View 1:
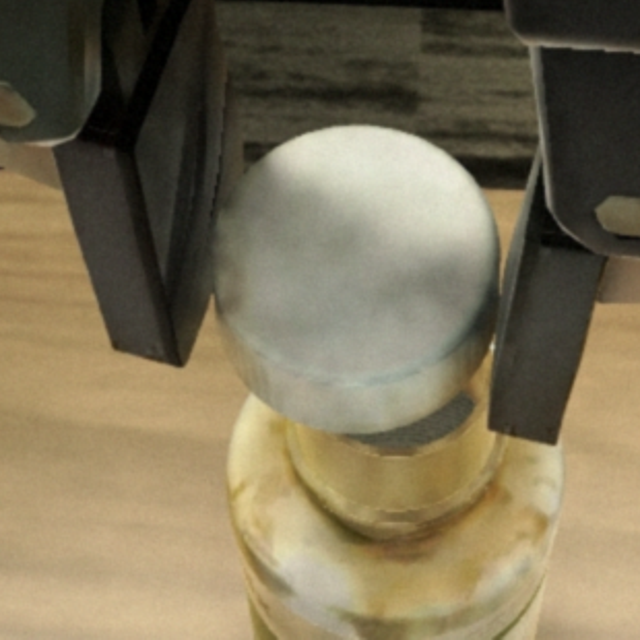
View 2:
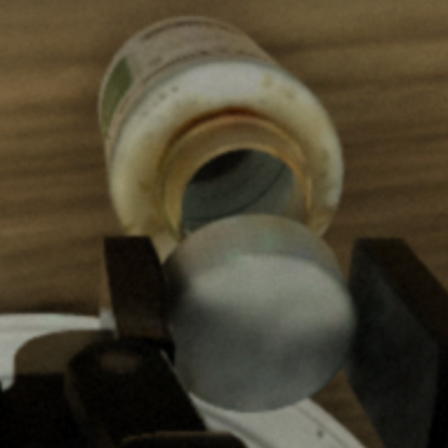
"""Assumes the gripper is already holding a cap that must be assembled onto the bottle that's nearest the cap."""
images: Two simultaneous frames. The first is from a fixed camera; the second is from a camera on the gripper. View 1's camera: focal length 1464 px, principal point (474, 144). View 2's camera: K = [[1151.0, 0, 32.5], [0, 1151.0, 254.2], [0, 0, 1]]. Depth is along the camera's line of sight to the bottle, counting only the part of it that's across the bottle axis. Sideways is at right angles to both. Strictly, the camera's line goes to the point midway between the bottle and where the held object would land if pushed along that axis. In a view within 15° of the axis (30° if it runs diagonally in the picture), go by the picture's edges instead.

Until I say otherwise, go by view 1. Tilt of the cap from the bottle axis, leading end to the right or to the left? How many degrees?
left, 0.2°
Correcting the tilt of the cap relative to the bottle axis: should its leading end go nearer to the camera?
yes
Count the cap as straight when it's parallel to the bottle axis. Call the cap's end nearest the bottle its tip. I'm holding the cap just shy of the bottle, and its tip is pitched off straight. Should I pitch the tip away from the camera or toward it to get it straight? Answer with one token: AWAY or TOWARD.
TOWARD
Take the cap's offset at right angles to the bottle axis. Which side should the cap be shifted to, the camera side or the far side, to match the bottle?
The far side, 6 mm.
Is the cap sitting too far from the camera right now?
No
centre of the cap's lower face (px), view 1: (358, 299)
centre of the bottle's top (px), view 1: (397, 368)
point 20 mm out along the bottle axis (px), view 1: (397, 262)
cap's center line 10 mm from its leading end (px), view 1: (356, 256)
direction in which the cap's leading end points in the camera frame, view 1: [-0.06, 0.50, 0.87]
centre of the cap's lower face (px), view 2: (245, 295)
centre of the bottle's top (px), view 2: (243, 209)
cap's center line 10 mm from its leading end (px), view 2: (258, 333)
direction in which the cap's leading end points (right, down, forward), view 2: [-0.02, -0.48, 0.87]
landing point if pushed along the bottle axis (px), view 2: (225, 249)
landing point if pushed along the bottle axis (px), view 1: (361, 417)
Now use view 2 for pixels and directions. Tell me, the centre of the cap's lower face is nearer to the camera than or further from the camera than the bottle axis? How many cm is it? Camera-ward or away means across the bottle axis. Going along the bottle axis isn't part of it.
further, 0.5 cm
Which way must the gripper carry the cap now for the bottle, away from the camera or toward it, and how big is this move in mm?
Toward the camera, 5 mm.
